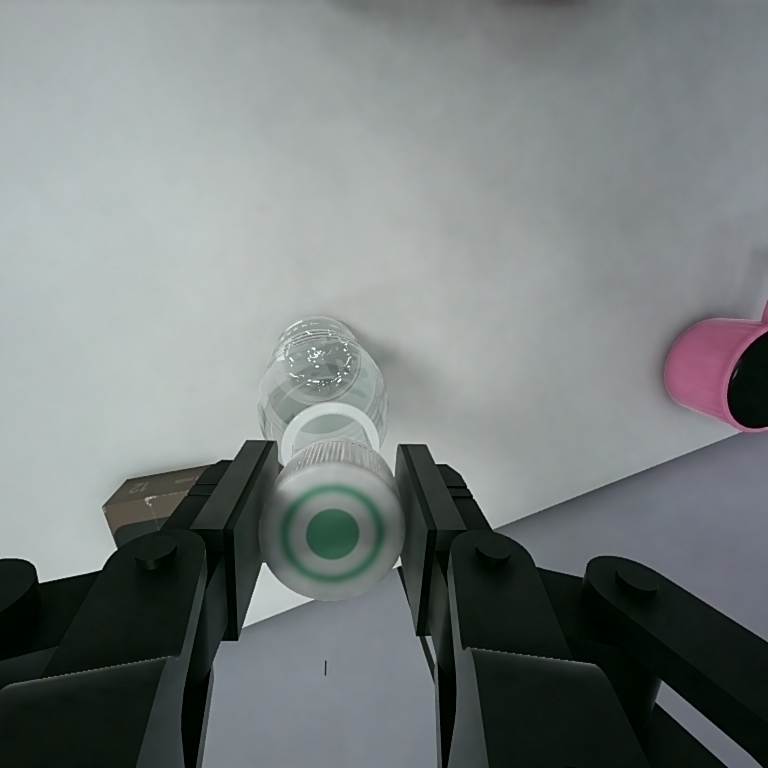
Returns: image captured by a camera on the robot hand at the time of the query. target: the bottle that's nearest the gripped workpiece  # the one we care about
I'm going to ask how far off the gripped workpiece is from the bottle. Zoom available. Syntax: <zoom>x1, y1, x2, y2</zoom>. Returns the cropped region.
<zoom>230, 350, 470, 590</zoom>
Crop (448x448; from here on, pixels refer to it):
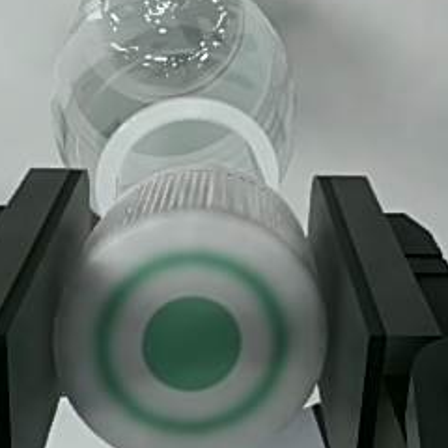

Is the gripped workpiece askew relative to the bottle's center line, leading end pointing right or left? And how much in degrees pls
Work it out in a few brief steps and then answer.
Leading end at [199, 272]
10 mm back along its center line: [196, 305]
If it were straight, that would be at [206, 316]
The difference has a component of 8.5 px left
At about 8.38 px/mm, that's 8.5 / 8.38 = 1.0 mm
Its back end leans asin(1.0 / 10) = 6° that way, so its leading end points right
Final answer: 6 degrees right

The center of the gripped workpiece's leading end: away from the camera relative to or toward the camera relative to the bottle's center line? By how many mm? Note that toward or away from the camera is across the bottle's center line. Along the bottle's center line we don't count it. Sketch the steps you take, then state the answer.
Leading end at [199, 272], bottle at [197, 235]
Gap along the axis ≈ 13.9 mm
Pushed straight on, it lands at [192, 224]
Its miss has a component of 11.7 px toward the camera
Scale that way ≈ 5.89 px/mm
Offset = 11.7 / 5.89 = 2.0 mm
Final answer: 2.0 mm toward

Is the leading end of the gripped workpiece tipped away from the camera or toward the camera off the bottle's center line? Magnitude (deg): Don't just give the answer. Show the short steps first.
Leading end at [199, 272]
10 mm back along its center line: [196, 305]
If it were straight, that would be at [206, 316]
The difference has a component of 12.2 px toward the camera
At about 7.15 px/mm, that's 12.2 / 7.15 = 1.7 mm
Its back end leans asin(1.7 / 10) = 10° that way, so its leading end points away from the camera
Final answer: 10 degrees away

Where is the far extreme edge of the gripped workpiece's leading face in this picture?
[215, 377]

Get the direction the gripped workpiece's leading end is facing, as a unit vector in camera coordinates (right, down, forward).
[-0.08, -0.11, 0.99]

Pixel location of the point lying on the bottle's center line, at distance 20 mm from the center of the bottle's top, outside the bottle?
[209, 310]
